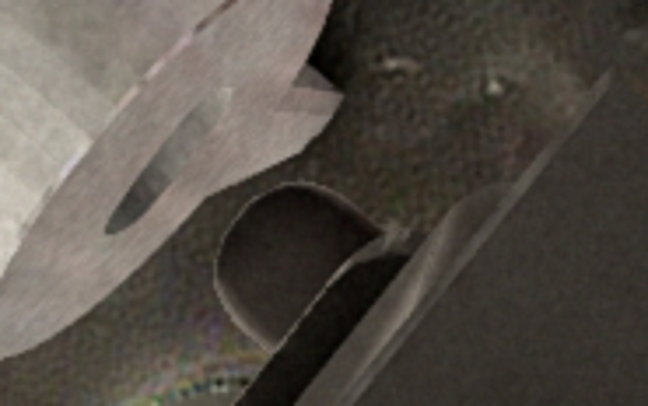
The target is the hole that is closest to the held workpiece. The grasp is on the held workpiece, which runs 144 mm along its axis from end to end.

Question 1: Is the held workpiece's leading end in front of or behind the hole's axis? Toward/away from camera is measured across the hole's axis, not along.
Behind
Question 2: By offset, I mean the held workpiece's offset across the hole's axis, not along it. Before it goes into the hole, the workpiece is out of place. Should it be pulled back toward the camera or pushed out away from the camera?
Pulled back
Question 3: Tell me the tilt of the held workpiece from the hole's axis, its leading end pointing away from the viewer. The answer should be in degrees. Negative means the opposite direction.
1.1
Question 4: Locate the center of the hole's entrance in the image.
(169, 161)
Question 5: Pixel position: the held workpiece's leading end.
(241, 217)
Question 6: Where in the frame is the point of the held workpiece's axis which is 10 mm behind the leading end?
(305, 273)
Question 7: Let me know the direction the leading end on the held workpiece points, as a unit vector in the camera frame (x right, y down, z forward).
[-0.76, -0.63, 0.14]
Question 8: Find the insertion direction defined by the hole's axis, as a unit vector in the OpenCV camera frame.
[-0.77, -0.63, 0.12]
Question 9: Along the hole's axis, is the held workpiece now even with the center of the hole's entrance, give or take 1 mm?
No
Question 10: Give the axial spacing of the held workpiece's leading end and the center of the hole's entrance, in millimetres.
9.7
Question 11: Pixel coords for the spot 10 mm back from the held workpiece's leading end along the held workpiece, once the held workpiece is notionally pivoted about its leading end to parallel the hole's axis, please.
(306, 273)
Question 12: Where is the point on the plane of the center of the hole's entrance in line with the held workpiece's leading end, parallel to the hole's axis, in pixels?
(178, 164)
